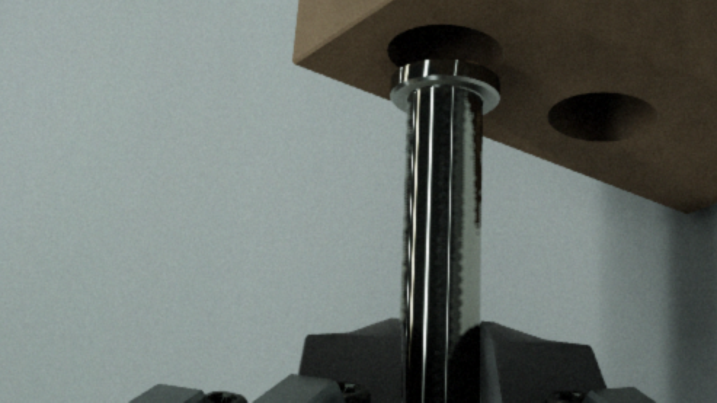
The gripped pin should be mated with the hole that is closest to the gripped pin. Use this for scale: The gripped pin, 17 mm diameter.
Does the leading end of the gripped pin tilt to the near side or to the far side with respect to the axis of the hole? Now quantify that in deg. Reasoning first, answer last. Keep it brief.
If it were straight, the gripped pin would be seen about 62° from end-on
It's seen about 66° from end-on
Its rear end leans 66 - 62 = 4° to the far side, so its leading end points to the near side
=> 4 degrees to the near side
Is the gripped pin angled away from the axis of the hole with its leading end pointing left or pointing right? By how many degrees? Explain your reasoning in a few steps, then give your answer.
Leading end at (445, 79)
30 mm back along its center line: (441, 266)
If it were straight, that would be at (436, 262)
The difference has a component of 4.9 px right
At about 6.85 px/mm, that's 4.9 / 6.85 = 0.7 mm
Its rear end leans asin(0.7 / 30) = 1° that way, so its leading end points left
=> 1 degree left
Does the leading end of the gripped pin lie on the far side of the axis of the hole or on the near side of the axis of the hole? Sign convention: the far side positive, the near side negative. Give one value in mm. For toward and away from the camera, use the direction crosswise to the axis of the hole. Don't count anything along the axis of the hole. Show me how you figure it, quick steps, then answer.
Leading end at (445, 79), hole at (445, 53)
Gap along the axis ≈ 2.4 mm
Pushed straight in, it lands at (445, 65)
Its miss has a component of 12.1 px to the far side
Scale that way ≈ 3.08 px/mm
Offset = 12.1 / 3.08 = 3.9 mm
=> 3.9
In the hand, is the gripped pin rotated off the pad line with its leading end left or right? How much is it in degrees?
0 degrees
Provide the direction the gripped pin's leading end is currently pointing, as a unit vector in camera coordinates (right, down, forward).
[0.03, -0.88, 0.46]
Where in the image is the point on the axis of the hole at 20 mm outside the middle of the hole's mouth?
(440, 172)
